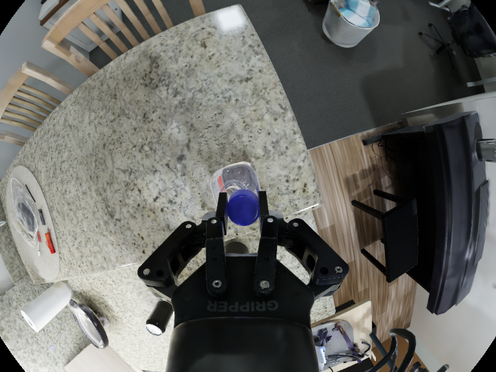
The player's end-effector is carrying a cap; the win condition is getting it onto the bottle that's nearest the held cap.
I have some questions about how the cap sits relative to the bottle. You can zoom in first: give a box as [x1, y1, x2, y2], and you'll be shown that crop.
[190, 160, 290, 260]
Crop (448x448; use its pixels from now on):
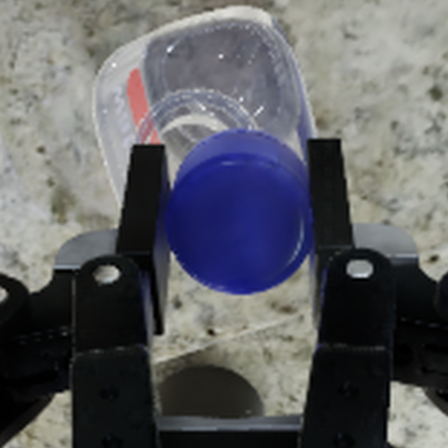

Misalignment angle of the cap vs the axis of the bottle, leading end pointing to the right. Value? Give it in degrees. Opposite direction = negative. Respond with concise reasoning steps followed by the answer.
Leading end at (242, 195)
20 mm back along its center line: (240, 224)
If it were straight, that would be at (240, 219)
The difference has a component of 0.5 px to the left
At about 5.04 px/mm, that's 0.5 / 5.04 = 0.1 mm
Its tail end leans asin(0.1 / 20) = 0° that way
=> 0

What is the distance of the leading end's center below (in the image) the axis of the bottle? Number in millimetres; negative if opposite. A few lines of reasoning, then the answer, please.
Leading end at (242, 195), bottle at (192, 170)
Gap along the axis ≈ 10.0 mm
Pushed straight on, it lands at (243, 185)
Its miss has a component of 15.0 px toward the bottom of the picture
Scale that way ≈ 4.23 px/mm
Offset = 15.0 / 4.23 = 3.5 mm
=> 3.5
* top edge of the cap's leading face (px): (242, 127)
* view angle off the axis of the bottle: 13°
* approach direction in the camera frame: [0.00, -0.15, 0.99]
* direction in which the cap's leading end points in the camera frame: [0.00, -0.20, 0.98]
